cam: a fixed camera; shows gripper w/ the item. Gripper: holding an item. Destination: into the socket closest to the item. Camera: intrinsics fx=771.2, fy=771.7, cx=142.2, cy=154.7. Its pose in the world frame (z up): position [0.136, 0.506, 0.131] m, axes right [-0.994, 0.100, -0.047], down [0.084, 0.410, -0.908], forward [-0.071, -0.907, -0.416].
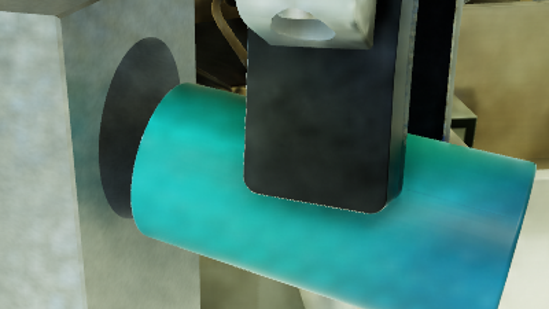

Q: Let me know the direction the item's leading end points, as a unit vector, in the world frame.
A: [0.81, -0.57, 0.09]
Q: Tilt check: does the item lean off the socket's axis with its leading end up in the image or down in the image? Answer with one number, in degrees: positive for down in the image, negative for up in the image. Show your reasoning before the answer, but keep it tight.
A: Leading end at (169, 159)
50 mm back along its center line: (451, 240)
If it were straight, that would be at (458, 207)
The difference has a component of 33.2 px down in the image
At about 6.36 px/mm, that's 33.2 / 6.36 = 5.2 mm
Its back end leans asin(5.2 / 50) = 6° that way, so its leading end points up in the image
Answer: -6
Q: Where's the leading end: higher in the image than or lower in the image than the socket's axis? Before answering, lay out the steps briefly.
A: Leading end at (169, 159), socket at (144, 128)
Gap along the axis ≈ 7.6 mm
Pushed straight in, it lands at (132, 153)
Its miss has a component of 26.3 px down in the image
Scale that way ≈ 5.25 px/mm
Offset = 26.3 / 5.25 = 5.0 mm
Answer: Lower
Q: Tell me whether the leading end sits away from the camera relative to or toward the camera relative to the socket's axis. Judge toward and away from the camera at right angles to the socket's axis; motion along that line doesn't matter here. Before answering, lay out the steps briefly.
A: Leading end at (169, 159), socket at (144, 128)
Gap along the axis ≈ 7.6 mm
Pushed straight in, it lands at (132, 153)
Its miss has a component of 7.3 px toward the camera
Scale that way ≈ 2.26 px/mm
Offset = 7.3 / 2.26 = 3.2 mm
Answer: Toward
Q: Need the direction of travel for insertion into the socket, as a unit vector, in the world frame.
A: [0.85, -0.53, 0.00]
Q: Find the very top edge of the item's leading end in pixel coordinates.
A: (189, 82)
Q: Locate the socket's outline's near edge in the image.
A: (101, 120)
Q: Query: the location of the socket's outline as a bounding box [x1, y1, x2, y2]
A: [98, 37, 181, 218]
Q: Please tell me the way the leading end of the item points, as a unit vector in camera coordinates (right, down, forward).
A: [-0.87, -0.25, 0.42]
